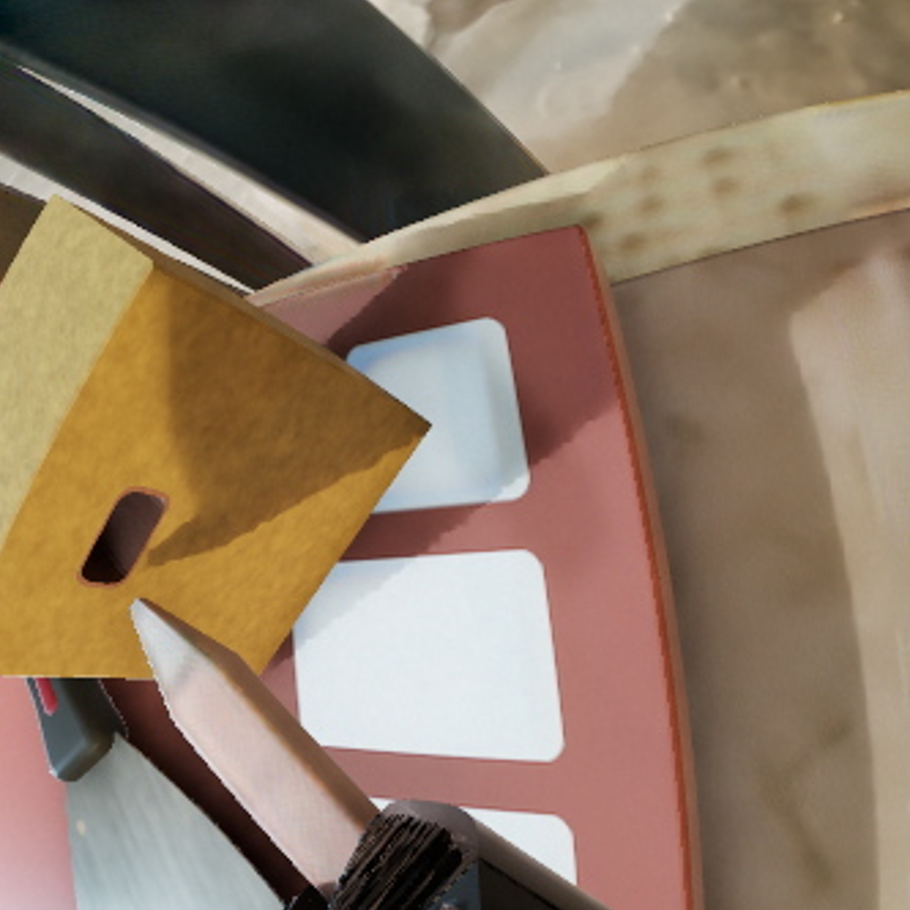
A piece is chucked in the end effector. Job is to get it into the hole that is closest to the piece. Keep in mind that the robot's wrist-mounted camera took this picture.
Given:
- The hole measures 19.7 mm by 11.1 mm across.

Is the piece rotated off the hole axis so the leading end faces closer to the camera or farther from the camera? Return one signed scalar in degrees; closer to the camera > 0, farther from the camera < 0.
9
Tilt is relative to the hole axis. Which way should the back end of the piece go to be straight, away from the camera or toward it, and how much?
Toward the camera, 9 degrees.
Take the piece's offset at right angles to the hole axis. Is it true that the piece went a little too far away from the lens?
Yes
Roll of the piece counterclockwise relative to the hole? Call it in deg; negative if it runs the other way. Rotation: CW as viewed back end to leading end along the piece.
2
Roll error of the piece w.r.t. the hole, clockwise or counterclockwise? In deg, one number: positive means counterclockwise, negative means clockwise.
2
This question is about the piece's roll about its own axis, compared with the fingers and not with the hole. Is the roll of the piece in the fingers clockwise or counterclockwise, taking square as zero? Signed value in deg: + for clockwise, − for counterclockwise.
-4
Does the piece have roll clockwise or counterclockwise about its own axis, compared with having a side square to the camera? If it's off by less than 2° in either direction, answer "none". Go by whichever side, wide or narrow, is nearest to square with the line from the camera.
counterclockwise
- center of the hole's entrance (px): (123, 539)
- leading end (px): (135, 601)
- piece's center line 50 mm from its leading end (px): (313, 812)
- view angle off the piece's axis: 61°
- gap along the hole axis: 6.7 mm
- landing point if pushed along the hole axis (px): (119, 579)
